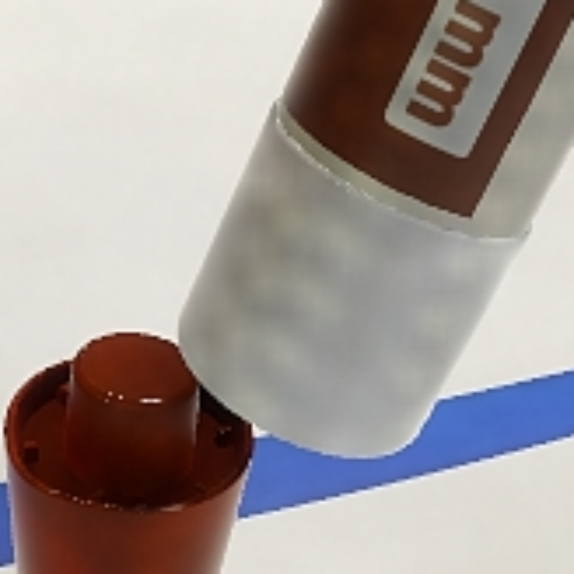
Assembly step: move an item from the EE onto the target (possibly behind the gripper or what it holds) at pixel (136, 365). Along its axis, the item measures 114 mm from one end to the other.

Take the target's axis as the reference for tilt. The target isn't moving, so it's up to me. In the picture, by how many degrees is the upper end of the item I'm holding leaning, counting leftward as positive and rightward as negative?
-14°
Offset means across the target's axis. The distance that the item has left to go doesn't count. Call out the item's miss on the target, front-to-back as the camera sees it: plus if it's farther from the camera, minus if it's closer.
-2.6 mm
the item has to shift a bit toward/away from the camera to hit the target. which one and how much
away, 2.6 mm
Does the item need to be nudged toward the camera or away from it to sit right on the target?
Away from it
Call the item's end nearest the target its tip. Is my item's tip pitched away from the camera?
No.
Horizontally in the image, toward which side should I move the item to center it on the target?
The left.
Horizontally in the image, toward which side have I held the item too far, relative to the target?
The right.
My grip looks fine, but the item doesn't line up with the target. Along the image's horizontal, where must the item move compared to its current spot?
To the left of it.
